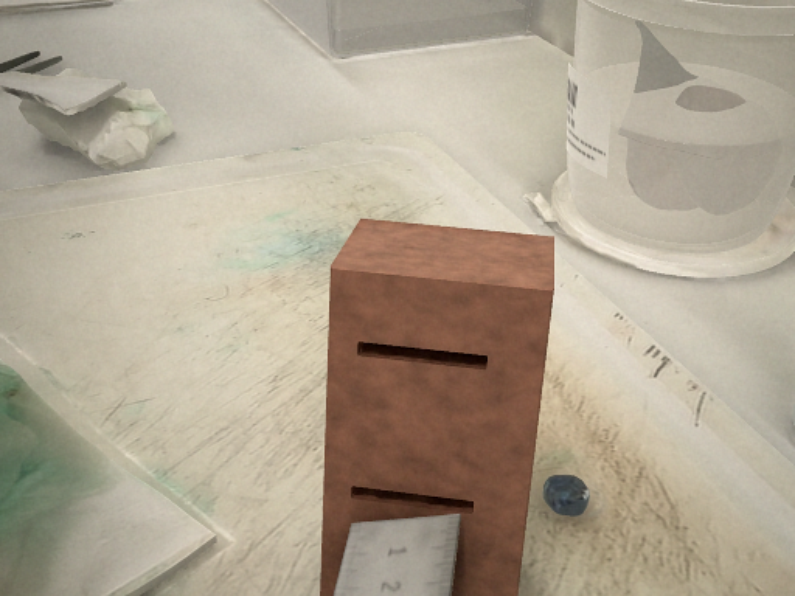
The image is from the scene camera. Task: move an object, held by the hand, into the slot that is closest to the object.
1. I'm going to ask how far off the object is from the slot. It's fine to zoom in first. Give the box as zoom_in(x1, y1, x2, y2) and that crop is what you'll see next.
zoom_in(280, 386, 490, 596)
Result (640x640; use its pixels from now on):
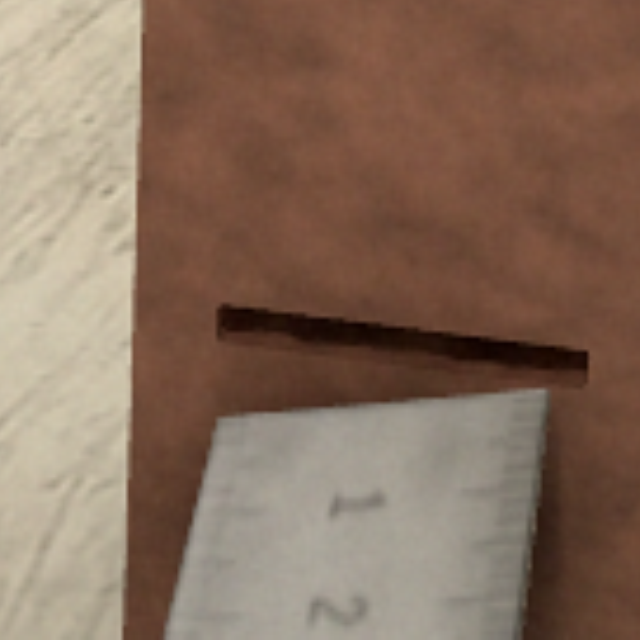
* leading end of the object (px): (382, 407)
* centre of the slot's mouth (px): (401, 346)
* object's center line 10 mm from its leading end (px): (363, 506)
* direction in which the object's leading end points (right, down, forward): [0.14, -0.51, 0.85]
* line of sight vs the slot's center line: 33°
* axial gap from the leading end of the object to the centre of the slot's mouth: 1.7 mm
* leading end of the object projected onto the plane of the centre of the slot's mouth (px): (385, 394)
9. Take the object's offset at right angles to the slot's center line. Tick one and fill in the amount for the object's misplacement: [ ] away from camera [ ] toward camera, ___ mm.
Away from camera, 4.3 mm
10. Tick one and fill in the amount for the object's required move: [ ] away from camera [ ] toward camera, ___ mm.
Toward camera, 4.3 mm
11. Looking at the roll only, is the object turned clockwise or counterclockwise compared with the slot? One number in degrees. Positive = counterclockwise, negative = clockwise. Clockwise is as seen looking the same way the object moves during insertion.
15
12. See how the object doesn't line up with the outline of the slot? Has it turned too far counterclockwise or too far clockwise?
counterclockwise
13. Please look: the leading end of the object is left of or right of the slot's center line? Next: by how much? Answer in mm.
left, 0.3 mm
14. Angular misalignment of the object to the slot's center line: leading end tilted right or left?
left
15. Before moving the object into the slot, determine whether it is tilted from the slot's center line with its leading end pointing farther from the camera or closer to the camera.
closer
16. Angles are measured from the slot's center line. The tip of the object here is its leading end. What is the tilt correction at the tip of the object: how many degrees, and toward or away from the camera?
10° away from the camera
